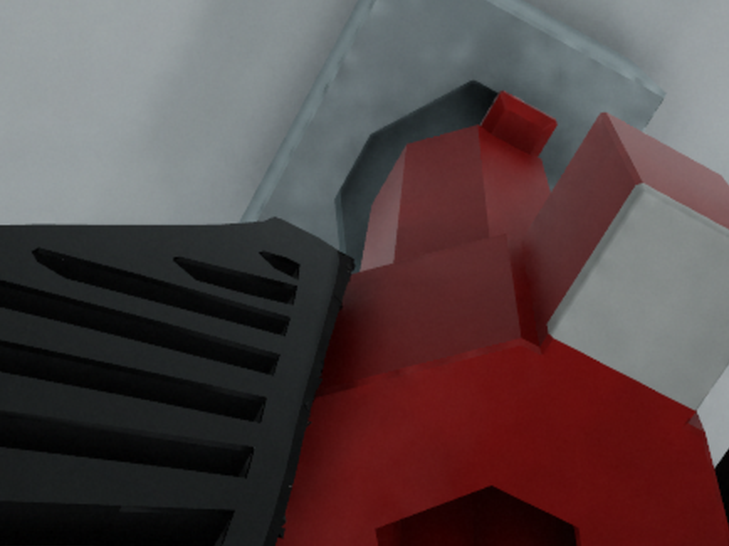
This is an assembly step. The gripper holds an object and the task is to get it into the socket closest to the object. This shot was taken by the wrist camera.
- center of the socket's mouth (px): (436, 209)
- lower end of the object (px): (465, 206)
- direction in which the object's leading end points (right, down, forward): [0.00, -0.29, 0.96]
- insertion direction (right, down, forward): [-0.06, -0.29, 0.96]
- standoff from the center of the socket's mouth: 4.3 mm
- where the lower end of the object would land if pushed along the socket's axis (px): (462, 194)
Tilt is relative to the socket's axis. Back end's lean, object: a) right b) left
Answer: b
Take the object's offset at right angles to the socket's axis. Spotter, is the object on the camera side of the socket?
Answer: Yes
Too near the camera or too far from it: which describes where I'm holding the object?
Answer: Too near the camera.
